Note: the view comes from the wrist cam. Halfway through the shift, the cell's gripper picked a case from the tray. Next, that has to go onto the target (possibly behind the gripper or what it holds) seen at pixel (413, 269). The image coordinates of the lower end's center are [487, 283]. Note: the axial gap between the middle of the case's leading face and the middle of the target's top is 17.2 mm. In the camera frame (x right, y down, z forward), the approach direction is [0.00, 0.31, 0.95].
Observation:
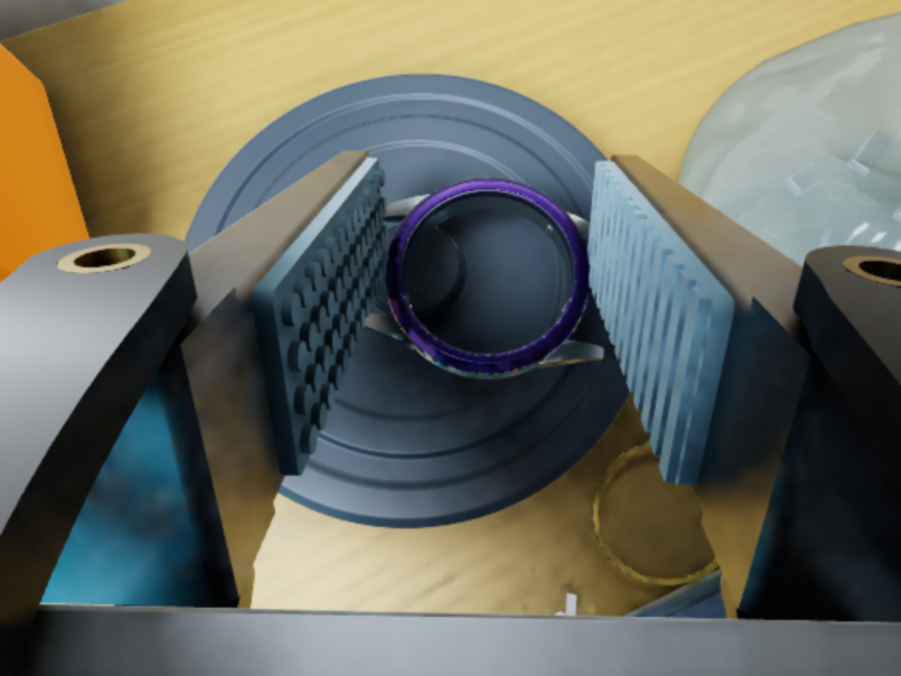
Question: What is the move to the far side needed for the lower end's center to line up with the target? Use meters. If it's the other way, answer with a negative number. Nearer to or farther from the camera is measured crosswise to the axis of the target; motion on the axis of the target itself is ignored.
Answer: 0.012
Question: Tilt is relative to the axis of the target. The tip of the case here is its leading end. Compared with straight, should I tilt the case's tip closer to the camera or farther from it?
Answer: Closer to the camera.
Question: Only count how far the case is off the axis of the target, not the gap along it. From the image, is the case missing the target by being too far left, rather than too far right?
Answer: No
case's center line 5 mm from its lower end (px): [487, 276]
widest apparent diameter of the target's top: 484 px
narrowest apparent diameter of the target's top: 449 px
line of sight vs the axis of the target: 22°
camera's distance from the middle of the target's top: 14.1 cm
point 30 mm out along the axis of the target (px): [396, 211]
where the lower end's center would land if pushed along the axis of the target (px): [486, 309]
